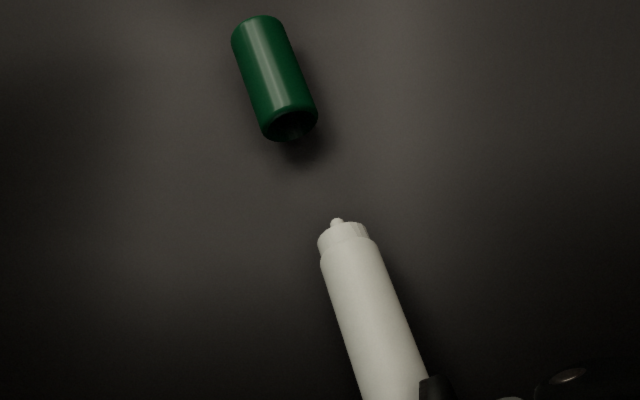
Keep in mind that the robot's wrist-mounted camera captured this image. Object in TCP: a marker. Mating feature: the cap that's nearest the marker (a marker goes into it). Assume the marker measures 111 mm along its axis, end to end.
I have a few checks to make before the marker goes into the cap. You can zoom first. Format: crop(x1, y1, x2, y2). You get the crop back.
crop(160, 50, 510, 400)
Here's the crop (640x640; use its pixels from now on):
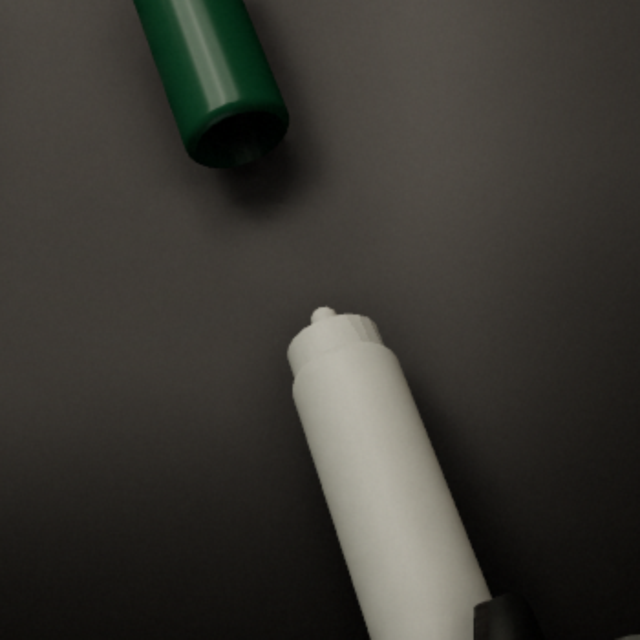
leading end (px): [320, 310]
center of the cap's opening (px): [240, 139]
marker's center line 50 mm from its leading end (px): [423, 598]
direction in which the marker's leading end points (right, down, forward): [-0.26, -0.76, 0.60]
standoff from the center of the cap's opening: 35.3 mm
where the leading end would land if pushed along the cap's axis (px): [253, 133]
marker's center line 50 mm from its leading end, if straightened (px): [437, 613]

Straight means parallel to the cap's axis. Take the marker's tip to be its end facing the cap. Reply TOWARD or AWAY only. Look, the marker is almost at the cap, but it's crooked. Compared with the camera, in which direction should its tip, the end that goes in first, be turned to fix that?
TOWARD

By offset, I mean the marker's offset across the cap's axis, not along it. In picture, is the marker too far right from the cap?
Yes

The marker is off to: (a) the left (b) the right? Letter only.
b

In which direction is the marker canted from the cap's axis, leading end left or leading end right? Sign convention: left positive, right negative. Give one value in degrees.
-1
